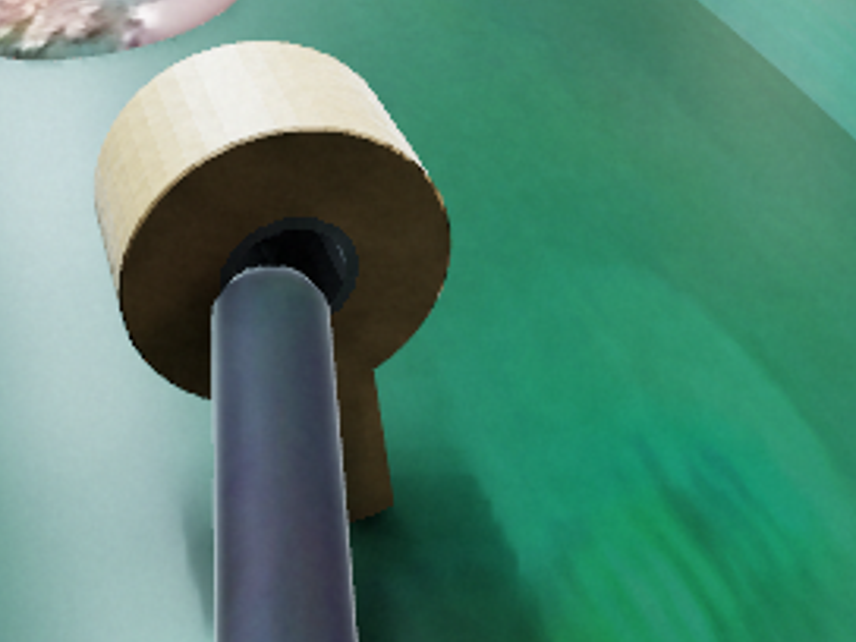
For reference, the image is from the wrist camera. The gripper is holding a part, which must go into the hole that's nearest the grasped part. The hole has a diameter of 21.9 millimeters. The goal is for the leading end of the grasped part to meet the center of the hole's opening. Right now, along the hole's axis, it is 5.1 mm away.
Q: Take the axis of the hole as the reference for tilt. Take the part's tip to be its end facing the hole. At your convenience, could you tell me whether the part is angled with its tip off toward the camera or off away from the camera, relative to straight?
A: Toward
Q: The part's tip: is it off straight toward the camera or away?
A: Toward, by 4.5°.
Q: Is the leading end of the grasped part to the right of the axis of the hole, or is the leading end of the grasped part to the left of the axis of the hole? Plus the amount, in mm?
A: 5 mm left
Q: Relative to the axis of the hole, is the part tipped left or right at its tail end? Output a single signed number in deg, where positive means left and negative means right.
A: 13.6
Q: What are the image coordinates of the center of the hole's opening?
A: (289, 277)
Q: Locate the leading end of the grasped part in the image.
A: (269, 299)
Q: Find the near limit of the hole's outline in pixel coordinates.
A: (271, 233)
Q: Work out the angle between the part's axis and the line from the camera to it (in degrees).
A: 45.1
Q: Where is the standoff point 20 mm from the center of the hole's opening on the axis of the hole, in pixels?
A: (317, 341)
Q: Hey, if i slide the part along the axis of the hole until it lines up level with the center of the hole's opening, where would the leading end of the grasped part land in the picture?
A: (263, 283)
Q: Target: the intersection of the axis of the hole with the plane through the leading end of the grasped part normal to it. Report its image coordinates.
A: (296, 293)
